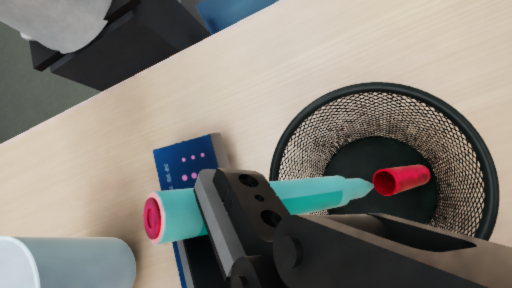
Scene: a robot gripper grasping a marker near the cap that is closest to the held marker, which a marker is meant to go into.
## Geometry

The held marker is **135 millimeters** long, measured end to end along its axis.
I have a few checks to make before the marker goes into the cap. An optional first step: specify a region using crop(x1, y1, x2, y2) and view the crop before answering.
crop(320, 130, 420, 230)
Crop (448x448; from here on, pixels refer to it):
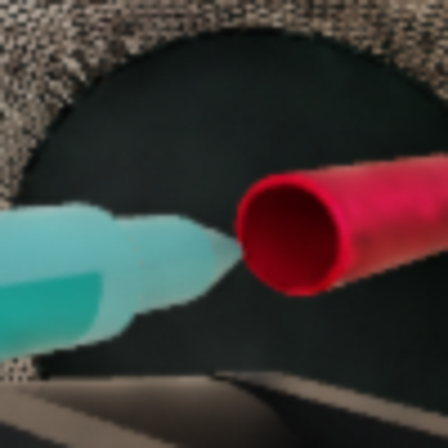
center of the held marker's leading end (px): (232, 250)
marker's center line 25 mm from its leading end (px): (131, 265)
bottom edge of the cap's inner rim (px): (305, 286)
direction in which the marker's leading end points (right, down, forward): [0.76, 0.02, 0.65]
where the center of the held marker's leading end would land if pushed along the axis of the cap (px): (258, 244)

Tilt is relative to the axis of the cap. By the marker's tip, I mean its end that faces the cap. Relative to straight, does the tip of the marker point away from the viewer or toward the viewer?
away

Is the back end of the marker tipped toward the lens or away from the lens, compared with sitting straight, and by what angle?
Toward the lens, 6.6°

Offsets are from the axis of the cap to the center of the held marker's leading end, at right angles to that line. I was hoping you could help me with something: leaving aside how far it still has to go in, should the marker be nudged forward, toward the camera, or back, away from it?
forward

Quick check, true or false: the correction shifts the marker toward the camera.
True
